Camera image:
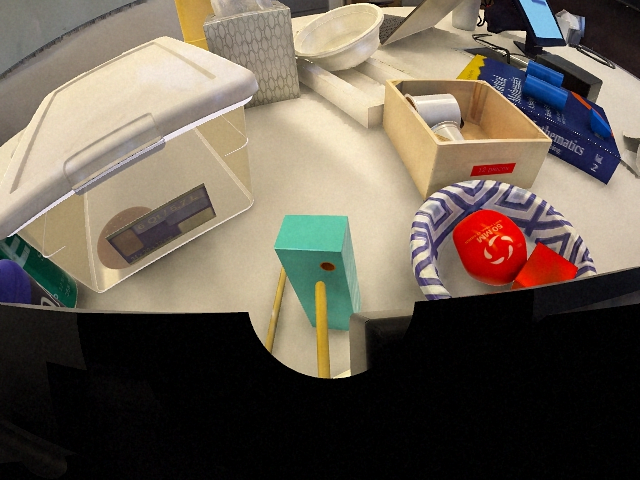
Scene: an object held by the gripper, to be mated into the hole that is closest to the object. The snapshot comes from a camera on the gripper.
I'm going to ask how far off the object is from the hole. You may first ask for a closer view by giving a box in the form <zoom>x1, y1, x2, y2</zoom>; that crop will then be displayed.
<zoom>270, 230, 370, 330</zoom>
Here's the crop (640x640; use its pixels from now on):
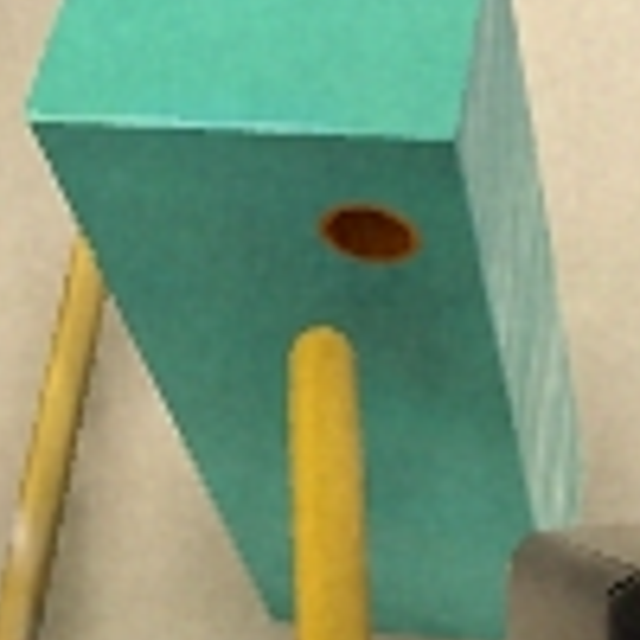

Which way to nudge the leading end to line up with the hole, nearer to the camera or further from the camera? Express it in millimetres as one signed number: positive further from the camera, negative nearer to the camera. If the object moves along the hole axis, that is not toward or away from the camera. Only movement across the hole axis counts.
-4.6

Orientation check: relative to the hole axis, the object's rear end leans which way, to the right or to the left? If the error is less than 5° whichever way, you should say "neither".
right
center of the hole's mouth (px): (369, 234)
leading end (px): (321, 340)
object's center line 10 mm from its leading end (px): (326, 467)
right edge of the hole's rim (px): (411, 243)
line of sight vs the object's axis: 59.6°
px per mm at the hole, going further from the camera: 7.7
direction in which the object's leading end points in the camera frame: [-0.03, -0.78, 0.62]
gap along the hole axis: 6.5 mm
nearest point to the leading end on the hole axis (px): (352, 312)
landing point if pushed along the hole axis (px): (338, 263)
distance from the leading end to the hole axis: 4.9 mm
